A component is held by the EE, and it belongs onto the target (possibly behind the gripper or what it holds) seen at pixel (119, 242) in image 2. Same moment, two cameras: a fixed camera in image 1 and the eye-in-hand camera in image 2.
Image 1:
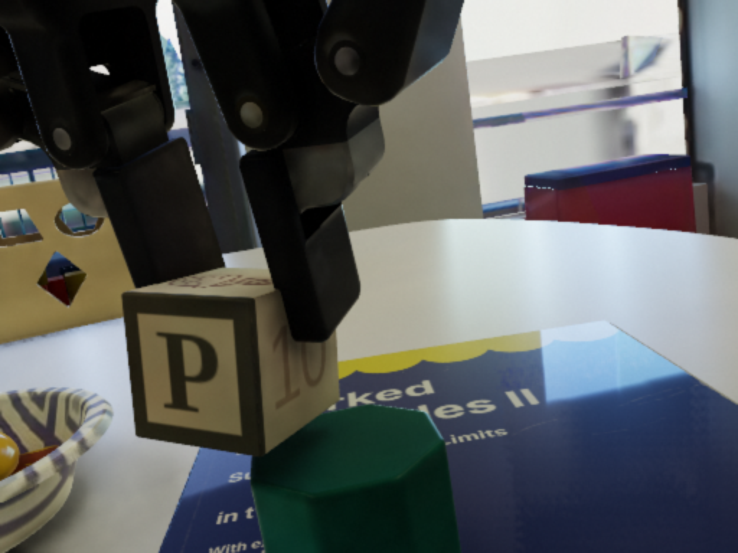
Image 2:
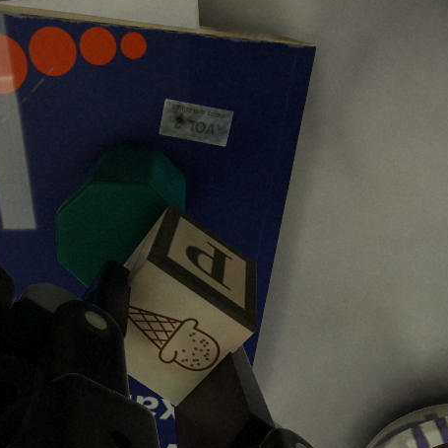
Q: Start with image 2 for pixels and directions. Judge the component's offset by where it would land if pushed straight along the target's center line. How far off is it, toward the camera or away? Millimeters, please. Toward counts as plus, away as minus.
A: -1.2 mm
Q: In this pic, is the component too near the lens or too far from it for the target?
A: Too far
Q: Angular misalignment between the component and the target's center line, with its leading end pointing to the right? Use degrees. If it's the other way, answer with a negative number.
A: 6
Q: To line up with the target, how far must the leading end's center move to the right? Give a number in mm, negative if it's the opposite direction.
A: -19.7
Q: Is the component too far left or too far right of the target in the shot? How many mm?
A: Right, 19.7 mm
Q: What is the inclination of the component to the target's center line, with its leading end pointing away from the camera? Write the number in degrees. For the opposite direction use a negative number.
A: -3
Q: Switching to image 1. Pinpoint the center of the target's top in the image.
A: (344, 442)
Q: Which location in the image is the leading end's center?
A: (243, 418)
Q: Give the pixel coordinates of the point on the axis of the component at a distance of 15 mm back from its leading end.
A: (238, 347)
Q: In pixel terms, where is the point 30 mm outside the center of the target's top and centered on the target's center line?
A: (320, 301)
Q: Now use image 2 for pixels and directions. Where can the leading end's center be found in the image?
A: (182, 271)
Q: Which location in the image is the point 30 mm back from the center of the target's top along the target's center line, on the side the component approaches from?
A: (100, 299)
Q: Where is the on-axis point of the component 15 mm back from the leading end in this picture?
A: (174, 302)
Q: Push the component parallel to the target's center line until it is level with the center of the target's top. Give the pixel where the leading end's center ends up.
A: (183, 257)
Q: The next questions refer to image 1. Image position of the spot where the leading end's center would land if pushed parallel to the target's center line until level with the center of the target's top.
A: (250, 453)
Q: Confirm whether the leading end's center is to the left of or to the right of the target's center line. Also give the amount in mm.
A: 19.2 mm left
